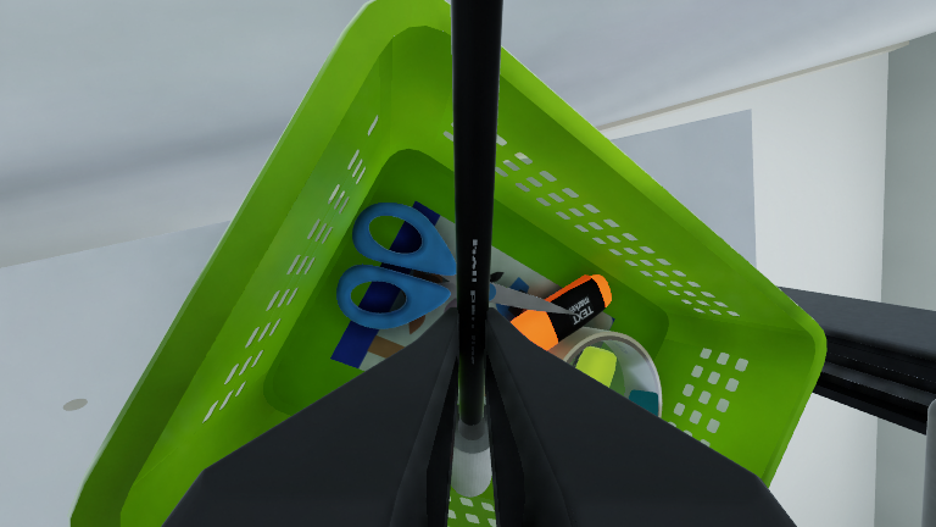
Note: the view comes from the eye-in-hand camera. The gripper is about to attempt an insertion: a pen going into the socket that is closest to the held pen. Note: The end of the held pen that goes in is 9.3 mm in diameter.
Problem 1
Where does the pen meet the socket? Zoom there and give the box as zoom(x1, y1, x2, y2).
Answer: zoom(400, 360, 530, 490)
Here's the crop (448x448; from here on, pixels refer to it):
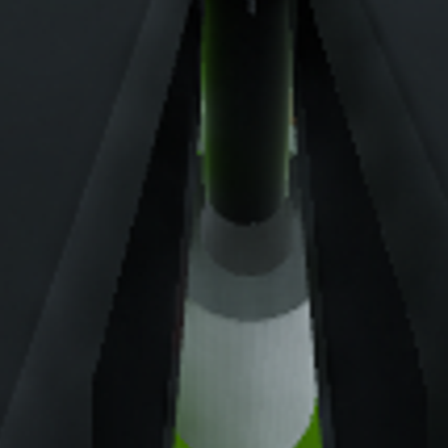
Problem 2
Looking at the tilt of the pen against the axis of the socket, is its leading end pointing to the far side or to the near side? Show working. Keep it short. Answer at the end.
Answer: If it were straight, the pen would be seen about 28° from end-on
It's seen about 32° from end-on
Its tail end leans 32 - 28 = 4° to the far side, so its leading end points to the near side
=> Near side
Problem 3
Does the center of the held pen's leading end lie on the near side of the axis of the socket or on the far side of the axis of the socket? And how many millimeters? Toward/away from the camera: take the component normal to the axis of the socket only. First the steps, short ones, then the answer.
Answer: Leading end at (246, 189), socket at (248, 225)
Gap along the axis ≈ 3.9 mm
Pushed straight in, it lands at (245, 207)
Its miss has a component of 17.5 px to the far side
Scale that way ≈ 8.72 px/mm
Offset = 17.5 / 8.72 = 2.0 mm
=> Far side, 2.0 mm
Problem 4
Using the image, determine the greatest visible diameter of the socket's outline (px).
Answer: 100 px
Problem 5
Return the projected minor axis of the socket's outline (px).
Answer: 97 px
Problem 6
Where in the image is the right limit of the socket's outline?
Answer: (298, 228)
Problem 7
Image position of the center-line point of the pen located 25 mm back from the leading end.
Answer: (248, 44)
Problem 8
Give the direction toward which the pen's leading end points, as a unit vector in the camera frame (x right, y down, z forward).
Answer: [0.00, 0.84, 0.54]
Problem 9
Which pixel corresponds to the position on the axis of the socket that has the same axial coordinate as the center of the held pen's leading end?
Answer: (249, 207)
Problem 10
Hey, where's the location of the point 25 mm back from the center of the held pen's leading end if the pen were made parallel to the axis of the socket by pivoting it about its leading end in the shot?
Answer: (252, 60)
